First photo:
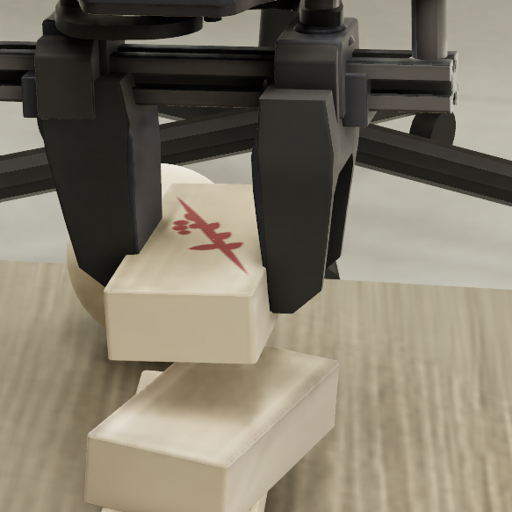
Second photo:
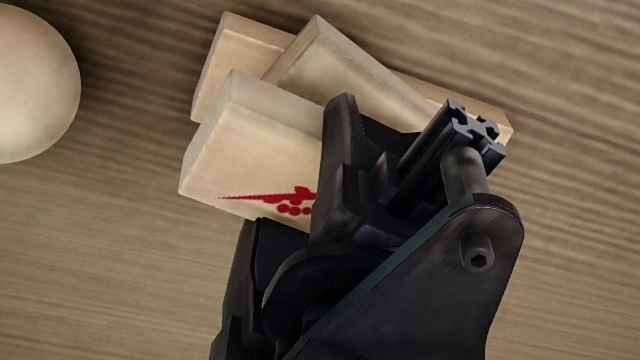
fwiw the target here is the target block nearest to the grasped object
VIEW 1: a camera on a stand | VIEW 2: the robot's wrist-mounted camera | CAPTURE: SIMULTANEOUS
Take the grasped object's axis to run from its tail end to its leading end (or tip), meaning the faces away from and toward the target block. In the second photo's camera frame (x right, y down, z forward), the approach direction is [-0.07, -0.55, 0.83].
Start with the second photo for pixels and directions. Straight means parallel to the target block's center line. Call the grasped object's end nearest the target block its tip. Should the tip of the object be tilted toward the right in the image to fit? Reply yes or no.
no

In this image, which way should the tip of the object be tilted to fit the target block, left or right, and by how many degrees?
Left, 3 degrees

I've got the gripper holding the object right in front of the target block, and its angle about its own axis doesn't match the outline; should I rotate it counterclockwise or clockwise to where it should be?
Rotate it 11° clockwise.

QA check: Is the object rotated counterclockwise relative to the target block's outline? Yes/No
Yes

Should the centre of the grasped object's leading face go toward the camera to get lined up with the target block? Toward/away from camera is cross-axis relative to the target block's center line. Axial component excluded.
No

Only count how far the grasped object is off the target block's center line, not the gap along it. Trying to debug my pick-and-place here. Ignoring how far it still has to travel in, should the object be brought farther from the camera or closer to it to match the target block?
Farther

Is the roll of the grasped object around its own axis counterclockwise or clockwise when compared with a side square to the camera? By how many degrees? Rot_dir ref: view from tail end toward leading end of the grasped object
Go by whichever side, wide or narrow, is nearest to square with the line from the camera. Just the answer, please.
32° clockwise

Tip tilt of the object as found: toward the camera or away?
As found, the tip is tilted 6° toward the camera.

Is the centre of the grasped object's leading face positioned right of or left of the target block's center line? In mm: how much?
14 mm left

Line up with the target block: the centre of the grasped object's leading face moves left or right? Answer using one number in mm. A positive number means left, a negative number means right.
-14
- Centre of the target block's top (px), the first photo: (217, 394)
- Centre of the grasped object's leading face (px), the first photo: (213, 303)
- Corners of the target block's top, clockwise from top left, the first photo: (83, 432), (208, 330), (342, 359), (228, 465)
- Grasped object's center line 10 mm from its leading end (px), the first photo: (210, 256)
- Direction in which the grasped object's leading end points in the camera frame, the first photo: [0.03, 0.93, 0.38]
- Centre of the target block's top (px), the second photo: (369, 139)
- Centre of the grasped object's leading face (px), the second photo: (319, 159)
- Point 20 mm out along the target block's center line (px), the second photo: (379, 180)
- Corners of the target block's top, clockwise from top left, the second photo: (319, 32), (485, 160), (411, 228), (246, 117)
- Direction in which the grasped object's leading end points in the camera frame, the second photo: [-0.04, -0.64, 0.77]
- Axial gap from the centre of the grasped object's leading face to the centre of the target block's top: 13 mm
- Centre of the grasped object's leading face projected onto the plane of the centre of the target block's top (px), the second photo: (315, 132)
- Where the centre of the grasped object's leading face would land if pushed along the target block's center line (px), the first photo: (209, 366)

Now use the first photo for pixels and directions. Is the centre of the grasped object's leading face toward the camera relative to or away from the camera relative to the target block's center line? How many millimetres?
15 mm away

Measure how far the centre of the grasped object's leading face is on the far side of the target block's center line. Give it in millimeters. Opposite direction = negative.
15

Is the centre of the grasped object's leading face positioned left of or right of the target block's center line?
Left

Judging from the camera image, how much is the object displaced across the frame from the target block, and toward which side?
2 mm toward the left
